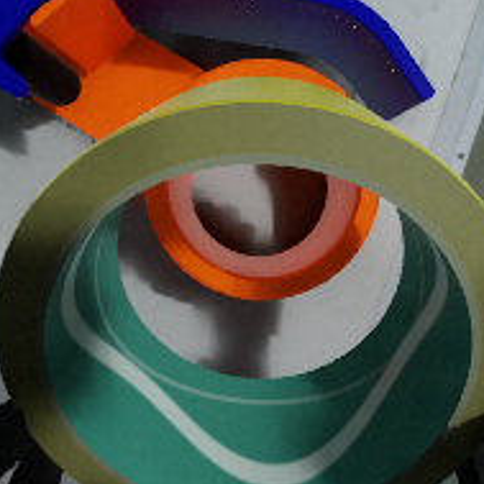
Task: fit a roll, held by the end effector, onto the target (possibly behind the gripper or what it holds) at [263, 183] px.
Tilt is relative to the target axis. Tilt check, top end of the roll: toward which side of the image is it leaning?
Left

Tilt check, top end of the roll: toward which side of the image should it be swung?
Right

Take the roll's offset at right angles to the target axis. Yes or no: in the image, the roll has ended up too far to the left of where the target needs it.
Yes

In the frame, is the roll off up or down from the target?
down

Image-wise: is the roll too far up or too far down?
Too far down

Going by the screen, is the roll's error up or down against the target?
The error is down on the screen.

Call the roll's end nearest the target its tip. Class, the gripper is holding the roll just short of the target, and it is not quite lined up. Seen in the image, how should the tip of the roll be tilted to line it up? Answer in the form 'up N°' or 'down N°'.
down 18°

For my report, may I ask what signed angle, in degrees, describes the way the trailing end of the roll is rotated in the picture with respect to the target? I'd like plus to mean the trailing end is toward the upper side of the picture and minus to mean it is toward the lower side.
-18°

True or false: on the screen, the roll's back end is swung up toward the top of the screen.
False
